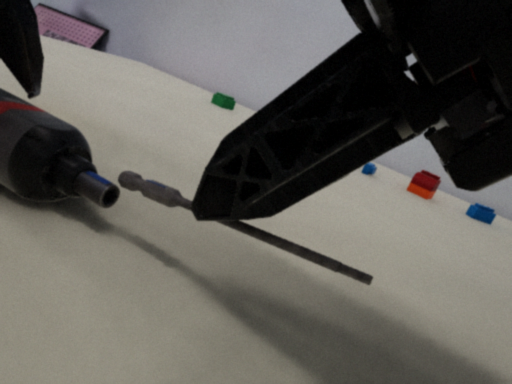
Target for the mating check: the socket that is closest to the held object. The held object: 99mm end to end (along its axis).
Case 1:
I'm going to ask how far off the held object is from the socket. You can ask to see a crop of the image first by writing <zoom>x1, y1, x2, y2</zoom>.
<zoom>70, 120, 190, 240</zoom>
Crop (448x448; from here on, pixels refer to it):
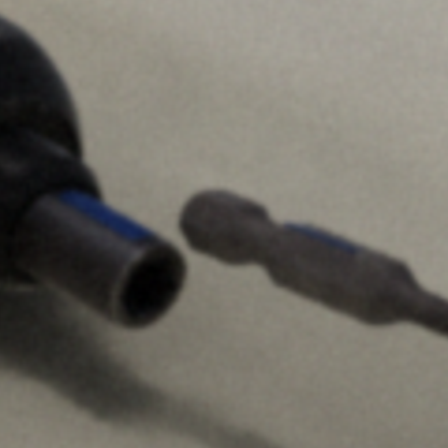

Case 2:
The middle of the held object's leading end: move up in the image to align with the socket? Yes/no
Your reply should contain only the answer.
No

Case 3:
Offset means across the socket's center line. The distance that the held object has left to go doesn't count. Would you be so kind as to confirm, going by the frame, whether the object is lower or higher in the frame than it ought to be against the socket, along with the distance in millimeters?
Higher, 9.1 mm
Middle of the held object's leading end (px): (198, 215)
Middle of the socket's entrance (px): (150, 288)
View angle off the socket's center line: 53°
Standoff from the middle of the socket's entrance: 1.6 mm
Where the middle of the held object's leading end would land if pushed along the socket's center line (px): (187, 209)
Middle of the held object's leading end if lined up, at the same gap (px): (161, 294)
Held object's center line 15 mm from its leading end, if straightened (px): (306, 275)
